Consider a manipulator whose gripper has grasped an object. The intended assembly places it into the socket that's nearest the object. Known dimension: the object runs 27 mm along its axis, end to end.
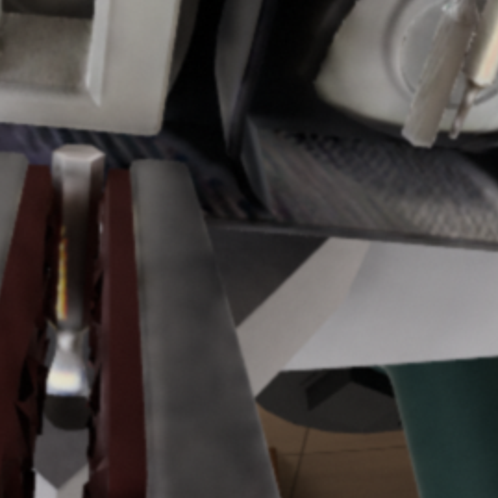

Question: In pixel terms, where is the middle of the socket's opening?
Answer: (71, 406)
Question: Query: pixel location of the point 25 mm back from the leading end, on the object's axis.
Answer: (78, 175)
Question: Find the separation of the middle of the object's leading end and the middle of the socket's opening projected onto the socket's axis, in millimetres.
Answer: 3.1 mm
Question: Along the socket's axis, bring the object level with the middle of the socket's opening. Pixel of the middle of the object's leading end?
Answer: (65, 409)
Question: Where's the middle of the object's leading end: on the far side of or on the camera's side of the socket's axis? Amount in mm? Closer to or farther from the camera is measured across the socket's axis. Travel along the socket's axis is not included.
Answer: Camera's side, 0.4 mm
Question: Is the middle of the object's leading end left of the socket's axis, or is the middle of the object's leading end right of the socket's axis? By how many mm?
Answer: Left, 0.6 mm
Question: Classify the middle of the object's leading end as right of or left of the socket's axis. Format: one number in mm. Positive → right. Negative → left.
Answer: -0.6
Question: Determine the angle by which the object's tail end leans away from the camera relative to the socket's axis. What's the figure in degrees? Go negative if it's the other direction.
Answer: +18
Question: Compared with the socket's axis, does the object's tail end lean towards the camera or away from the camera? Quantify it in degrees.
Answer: Away, 18°
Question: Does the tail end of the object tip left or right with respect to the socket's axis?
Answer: Left
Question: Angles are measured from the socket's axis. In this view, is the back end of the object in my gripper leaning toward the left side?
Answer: Yes
